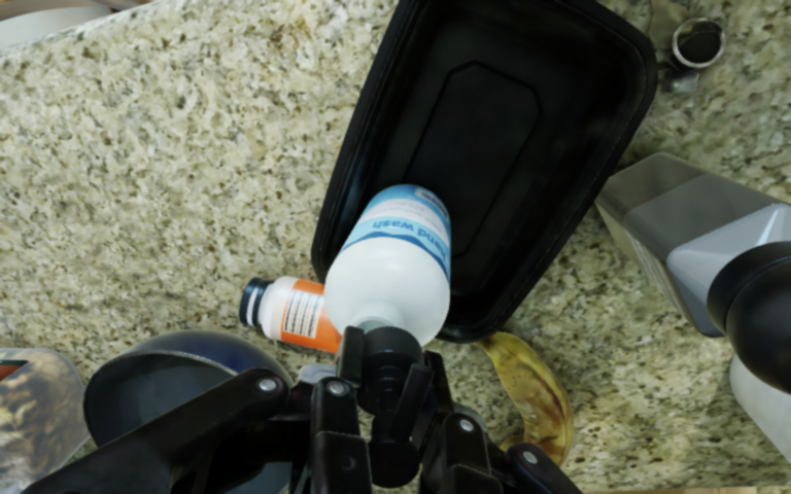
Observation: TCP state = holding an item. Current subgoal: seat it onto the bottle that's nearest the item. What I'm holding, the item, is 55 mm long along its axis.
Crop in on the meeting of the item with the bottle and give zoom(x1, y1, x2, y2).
zoom(190, 134, 550, 494)
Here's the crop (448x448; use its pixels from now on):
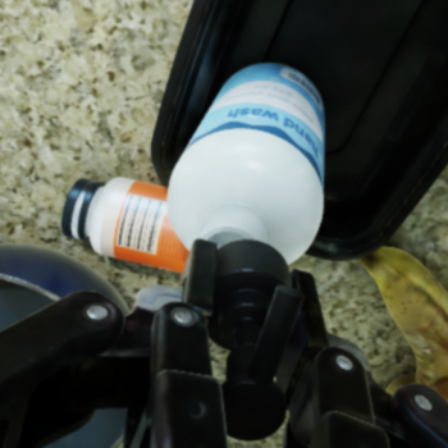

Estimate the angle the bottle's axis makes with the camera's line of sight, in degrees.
37°

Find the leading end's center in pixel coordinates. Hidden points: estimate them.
(246, 277)

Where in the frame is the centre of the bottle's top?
(229, 255)

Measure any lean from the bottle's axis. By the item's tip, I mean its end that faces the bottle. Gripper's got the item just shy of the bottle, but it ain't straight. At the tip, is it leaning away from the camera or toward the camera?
Away

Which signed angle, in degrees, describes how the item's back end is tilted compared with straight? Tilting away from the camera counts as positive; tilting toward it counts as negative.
-9°

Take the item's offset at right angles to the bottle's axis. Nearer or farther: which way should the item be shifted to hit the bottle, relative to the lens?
Farther

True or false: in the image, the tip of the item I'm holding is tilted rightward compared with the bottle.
False

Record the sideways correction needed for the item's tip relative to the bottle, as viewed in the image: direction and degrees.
Right, 7°

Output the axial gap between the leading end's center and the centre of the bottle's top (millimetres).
20.4 mm

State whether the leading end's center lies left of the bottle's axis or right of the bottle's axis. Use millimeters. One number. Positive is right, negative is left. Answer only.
7.3

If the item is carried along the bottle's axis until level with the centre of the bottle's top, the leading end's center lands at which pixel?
(254, 241)

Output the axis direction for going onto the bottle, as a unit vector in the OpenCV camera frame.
[0.12, -0.40, 0.91]

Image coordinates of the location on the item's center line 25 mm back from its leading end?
(247, 327)
